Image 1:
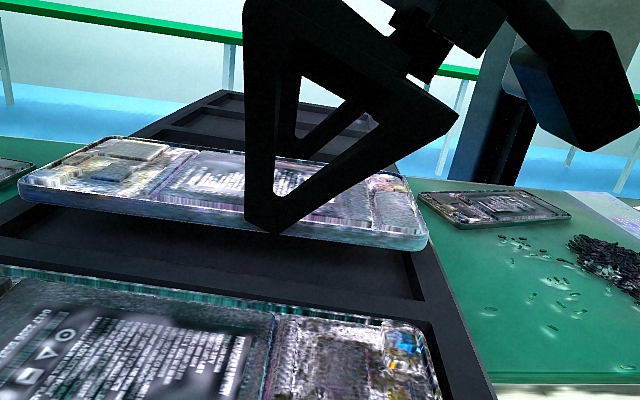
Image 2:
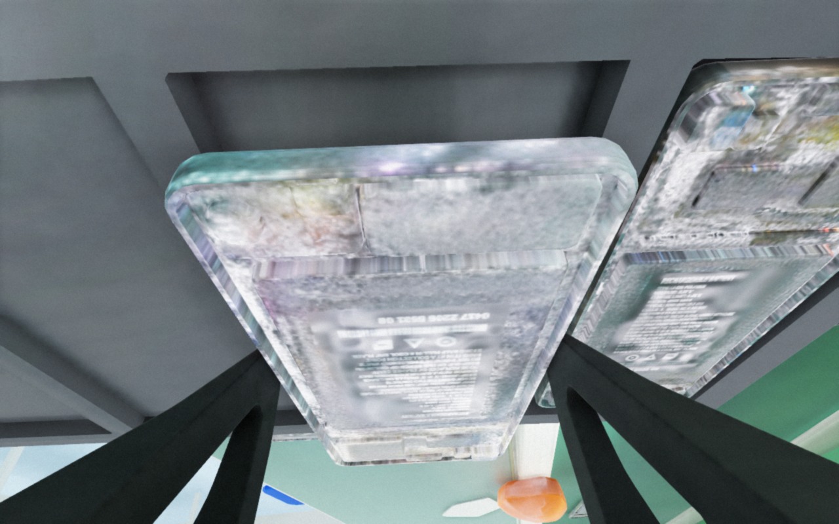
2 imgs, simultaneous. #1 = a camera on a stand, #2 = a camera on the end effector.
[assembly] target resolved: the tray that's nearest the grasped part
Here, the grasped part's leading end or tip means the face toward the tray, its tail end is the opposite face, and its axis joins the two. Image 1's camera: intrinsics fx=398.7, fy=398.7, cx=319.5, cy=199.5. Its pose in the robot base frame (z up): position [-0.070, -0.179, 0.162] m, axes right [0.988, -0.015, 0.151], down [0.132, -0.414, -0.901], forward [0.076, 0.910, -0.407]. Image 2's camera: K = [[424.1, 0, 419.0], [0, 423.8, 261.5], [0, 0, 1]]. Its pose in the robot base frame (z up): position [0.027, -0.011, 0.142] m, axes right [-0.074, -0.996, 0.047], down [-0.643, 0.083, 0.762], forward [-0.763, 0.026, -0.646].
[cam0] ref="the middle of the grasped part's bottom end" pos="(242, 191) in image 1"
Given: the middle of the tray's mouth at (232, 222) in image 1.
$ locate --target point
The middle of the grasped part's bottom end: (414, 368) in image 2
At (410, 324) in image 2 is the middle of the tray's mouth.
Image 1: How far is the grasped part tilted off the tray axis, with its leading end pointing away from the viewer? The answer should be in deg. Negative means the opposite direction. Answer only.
0

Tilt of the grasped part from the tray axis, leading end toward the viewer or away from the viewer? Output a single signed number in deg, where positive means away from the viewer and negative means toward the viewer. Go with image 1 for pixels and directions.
0

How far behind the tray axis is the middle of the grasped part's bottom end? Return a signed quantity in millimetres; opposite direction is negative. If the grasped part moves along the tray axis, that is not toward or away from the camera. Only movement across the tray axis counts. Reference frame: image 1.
-1

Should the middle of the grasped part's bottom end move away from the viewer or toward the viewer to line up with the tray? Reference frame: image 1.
Away

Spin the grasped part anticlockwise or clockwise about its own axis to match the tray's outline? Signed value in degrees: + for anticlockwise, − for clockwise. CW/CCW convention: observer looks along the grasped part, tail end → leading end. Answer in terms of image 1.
0

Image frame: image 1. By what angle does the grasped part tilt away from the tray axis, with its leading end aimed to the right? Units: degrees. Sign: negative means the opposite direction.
1

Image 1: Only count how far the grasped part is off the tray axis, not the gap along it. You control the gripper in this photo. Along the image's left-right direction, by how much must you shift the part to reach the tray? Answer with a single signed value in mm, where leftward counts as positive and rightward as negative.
+3 mm

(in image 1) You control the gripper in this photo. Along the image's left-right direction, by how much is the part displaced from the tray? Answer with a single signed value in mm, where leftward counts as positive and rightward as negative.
-3 mm

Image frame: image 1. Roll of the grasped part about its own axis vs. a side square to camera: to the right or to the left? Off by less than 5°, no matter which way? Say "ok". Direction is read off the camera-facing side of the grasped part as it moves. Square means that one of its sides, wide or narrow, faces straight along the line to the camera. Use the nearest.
Left
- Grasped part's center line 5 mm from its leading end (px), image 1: (242, 181)
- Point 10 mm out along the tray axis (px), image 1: (233, 204)
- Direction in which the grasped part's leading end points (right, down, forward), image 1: [-0.13, 0.90, 0.41]
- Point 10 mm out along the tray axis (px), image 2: (411, 350)
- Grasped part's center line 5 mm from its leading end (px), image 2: (415, 384)
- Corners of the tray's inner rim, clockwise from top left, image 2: (162, 70), (627, 55), (498, 415), (330, 423)
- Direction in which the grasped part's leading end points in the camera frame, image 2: [-0.05, -0.78, 0.63]
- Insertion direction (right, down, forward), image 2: [-0.05, -0.76, 0.65]
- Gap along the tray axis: 18 mm
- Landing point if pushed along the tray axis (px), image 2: (412, 318)
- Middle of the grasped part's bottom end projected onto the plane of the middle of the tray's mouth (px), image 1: (239, 224)
